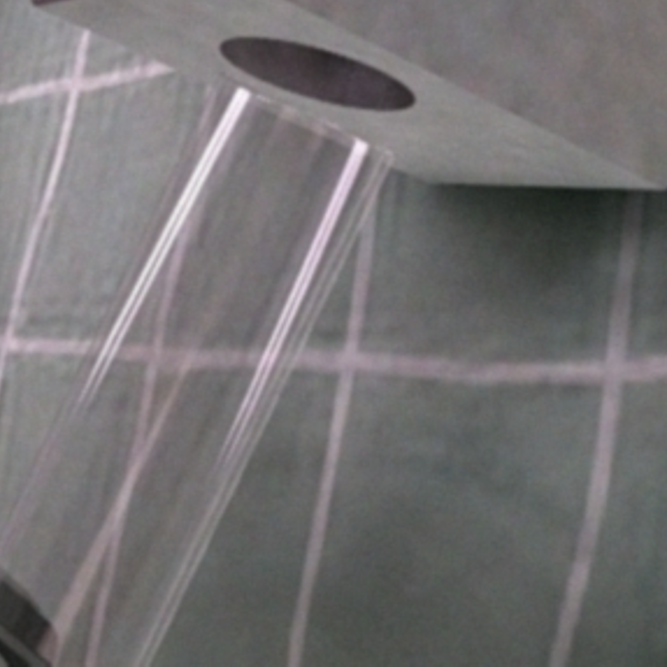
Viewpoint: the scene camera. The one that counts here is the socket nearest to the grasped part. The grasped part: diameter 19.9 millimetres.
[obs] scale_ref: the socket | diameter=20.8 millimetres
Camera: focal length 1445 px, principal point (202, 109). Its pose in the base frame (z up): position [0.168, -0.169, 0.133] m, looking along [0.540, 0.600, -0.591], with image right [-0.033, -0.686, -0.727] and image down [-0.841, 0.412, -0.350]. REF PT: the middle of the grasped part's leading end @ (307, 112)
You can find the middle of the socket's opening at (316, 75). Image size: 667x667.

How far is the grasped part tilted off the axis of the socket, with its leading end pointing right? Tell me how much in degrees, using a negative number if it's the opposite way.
+9
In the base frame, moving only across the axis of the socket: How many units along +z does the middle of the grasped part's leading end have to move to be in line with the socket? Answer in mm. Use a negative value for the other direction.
+0.4
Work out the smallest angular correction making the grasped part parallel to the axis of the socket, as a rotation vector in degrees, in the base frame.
[1, 2, 17]
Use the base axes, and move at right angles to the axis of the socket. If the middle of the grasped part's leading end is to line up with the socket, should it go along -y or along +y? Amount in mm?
0.3 mm -y
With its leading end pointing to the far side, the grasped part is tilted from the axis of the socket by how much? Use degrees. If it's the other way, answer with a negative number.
-14
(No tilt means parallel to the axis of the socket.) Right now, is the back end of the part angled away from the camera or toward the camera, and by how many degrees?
Away from the camera, 14 degrees
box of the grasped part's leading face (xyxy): [220, 71, 395, 154]
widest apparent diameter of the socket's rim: 203 px
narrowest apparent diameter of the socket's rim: 50 px
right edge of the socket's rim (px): (414, 103)
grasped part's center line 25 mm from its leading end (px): (203, 330)
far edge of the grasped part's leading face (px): (311, 111)
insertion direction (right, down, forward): [0.29, -0.94, 0.20]
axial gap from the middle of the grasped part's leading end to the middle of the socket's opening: 3.9 mm
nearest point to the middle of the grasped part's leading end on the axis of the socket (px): (306, 110)
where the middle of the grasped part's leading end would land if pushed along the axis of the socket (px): (317, 77)
